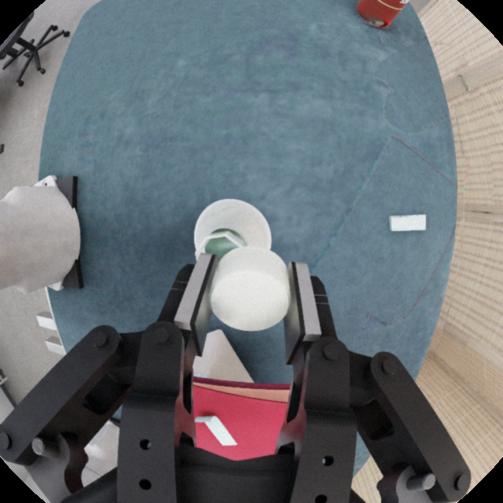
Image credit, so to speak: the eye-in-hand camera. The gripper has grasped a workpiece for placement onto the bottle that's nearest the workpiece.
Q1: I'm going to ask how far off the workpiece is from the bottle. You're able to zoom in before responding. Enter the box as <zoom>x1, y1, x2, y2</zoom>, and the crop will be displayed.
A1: <zoom>150, 180, 330, 360</zoom>
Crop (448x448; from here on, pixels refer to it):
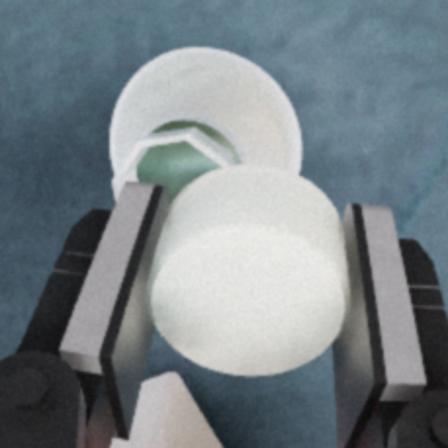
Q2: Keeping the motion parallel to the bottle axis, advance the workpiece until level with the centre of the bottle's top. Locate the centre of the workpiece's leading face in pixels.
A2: [253, 219]
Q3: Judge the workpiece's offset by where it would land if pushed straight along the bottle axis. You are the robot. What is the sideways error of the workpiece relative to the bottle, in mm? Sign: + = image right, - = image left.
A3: +16.2 mm
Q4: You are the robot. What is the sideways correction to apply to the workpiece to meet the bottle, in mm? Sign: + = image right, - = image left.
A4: -16.2 mm
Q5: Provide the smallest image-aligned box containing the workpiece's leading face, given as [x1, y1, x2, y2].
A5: [161, 164, 343, 313]
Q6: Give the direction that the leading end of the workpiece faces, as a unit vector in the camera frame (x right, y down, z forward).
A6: [0.04, -0.48, 0.88]
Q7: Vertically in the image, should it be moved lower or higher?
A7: Higher
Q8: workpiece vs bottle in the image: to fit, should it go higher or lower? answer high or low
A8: high
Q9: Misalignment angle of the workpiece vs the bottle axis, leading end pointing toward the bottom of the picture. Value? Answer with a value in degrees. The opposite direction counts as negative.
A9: -18
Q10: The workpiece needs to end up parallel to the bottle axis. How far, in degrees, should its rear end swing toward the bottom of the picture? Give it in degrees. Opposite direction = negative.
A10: -18
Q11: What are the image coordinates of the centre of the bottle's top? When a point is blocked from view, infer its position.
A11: [173, 196]
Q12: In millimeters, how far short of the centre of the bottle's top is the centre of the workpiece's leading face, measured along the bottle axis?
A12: 17.5 mm
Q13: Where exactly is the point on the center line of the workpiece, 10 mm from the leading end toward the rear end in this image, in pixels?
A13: [249, 282]
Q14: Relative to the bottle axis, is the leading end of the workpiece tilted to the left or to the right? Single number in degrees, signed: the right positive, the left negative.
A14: 2
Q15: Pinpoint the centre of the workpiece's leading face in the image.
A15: [252, 245]
